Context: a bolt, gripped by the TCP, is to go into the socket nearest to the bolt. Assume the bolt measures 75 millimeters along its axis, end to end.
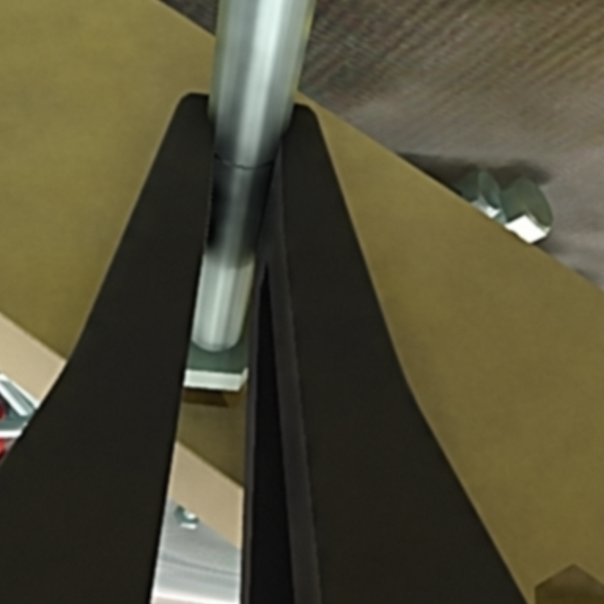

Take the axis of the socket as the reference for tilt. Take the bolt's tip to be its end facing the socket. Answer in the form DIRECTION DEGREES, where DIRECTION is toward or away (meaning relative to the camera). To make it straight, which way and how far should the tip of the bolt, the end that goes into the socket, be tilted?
away 9
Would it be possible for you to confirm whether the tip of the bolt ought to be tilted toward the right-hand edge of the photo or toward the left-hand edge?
It ought to be tilted toward the left-hand edge.
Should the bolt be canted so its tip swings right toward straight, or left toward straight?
Left
